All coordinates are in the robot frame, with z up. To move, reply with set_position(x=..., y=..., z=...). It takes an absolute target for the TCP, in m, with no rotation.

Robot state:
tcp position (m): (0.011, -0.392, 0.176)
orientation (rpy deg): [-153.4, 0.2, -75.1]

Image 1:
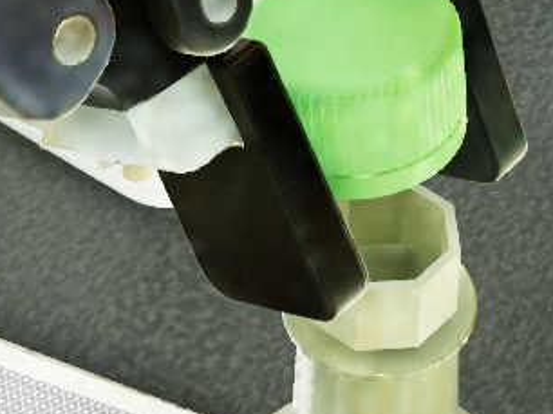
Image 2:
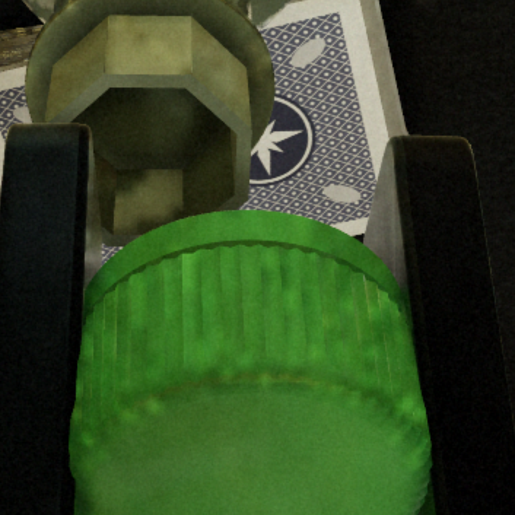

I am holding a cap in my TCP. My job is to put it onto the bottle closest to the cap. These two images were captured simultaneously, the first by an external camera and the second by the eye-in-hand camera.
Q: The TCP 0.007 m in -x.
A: set_position(x=0.004, y=-0.392, z=0.176)

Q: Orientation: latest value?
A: [-153.4, 0.2, -75.1]
